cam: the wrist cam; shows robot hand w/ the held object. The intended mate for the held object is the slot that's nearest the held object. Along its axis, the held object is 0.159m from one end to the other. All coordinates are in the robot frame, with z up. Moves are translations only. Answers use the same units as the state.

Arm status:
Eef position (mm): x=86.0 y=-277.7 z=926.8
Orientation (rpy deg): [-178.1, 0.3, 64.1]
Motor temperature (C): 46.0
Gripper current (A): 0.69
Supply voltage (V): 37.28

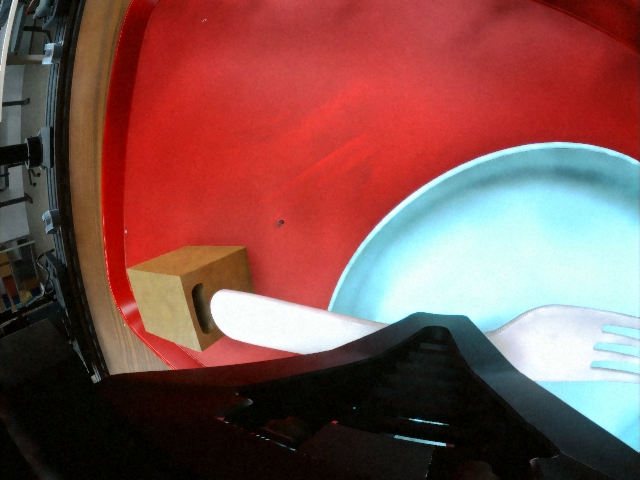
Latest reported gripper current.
0.69 A
